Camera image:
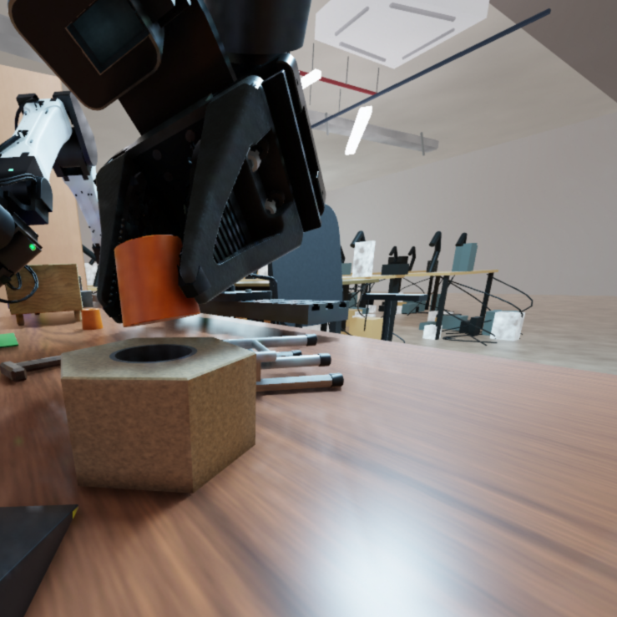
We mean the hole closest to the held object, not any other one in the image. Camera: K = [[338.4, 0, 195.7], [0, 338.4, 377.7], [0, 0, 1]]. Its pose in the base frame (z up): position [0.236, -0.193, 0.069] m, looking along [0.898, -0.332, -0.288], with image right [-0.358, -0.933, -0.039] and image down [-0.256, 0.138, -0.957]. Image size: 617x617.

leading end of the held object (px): (162, 320)
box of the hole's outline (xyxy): [114, 345, 191, 361]
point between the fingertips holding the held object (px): (147, 301)
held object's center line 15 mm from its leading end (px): (154, 280)
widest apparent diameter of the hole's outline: 77 px
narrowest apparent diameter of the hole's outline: 16 px
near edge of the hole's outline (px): (153, 361)
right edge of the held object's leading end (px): (200, 313)
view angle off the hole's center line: 78.0 degrees
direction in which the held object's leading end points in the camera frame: [0.18, 0.97, 0.15]
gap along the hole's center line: 1.32 cm
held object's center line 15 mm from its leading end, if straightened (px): (159, 279)
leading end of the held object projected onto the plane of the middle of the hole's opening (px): (164, 354)

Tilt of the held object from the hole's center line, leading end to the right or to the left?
right

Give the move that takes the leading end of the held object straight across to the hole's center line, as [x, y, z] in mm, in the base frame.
[4.9, 3.1, 0.0]

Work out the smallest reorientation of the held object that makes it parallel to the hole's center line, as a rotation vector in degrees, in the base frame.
[5, -10, 0]

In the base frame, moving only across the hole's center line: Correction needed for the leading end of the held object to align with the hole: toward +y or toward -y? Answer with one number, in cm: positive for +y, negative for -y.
0.31

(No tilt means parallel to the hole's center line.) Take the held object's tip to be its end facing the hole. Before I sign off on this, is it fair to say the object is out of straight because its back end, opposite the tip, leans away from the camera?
Yes

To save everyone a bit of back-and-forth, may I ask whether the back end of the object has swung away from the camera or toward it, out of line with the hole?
Away

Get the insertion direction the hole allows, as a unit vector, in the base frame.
[0.00, 0.00, -1.00]
